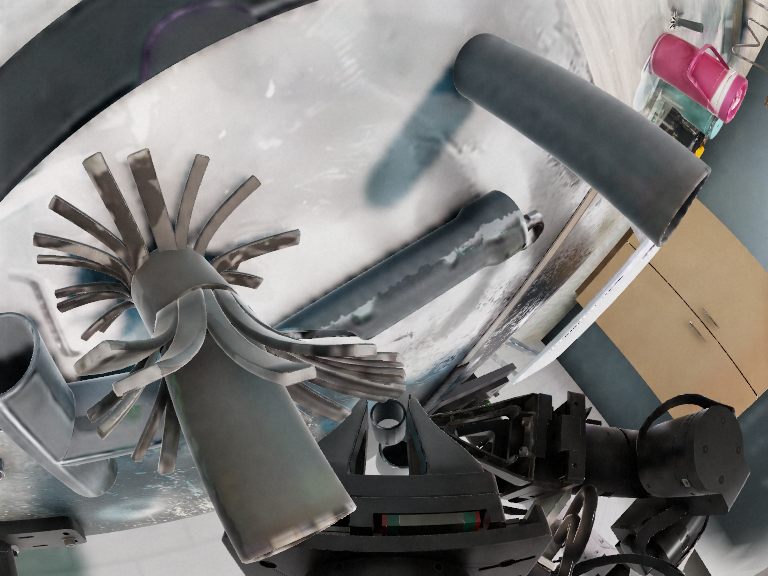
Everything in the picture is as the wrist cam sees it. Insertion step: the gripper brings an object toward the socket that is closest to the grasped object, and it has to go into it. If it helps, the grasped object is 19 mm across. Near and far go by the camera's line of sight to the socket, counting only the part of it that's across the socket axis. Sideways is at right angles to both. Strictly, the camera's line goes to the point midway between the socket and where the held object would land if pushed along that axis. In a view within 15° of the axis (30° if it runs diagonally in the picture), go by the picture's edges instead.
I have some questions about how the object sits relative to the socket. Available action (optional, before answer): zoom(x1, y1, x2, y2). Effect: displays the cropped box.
zoom(300, 370, 430, 500)
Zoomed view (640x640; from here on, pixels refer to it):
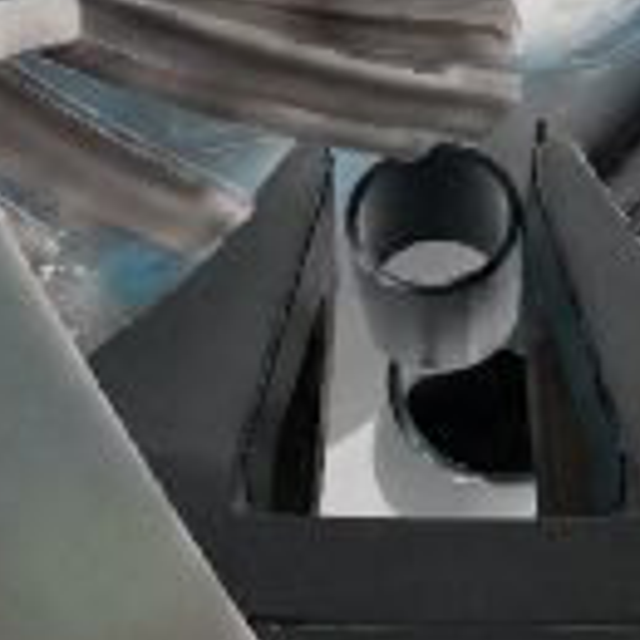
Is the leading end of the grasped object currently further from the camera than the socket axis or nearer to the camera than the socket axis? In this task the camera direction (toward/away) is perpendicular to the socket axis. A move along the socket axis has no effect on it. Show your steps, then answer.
Leading end at (438, 302), socket at (504, 376)
Gap along the axis ≈ 1.7 mm
Pushed straight in, it lands at (437, 306)
Its miss has a component of 43.9 px further from the camera
Scale that way ≈ 7.94 px/mm
Offset = 43.9 / 7.94 = 5.5 mm
=> further
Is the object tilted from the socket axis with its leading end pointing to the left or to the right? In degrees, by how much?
right, 8°
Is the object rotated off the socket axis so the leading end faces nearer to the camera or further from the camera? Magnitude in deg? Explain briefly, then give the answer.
Leading end at (438, 302)
20 mm back along its center line: (434, 231)
If it were straight, that would be at (451, 255)
The difference has a component of 17.5 px further from the camera
At about 8.59 px/mm, that's 17.5 / 8.59 = 2.0 mm
Its back end leans asin(2.0 / 20) = 6° that way, so its leading end points nearer to the camera
=> nearer, 6°
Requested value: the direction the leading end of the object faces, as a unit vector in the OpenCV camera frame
[0.04, 0.72, 0.69]
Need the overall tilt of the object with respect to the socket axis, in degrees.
10°
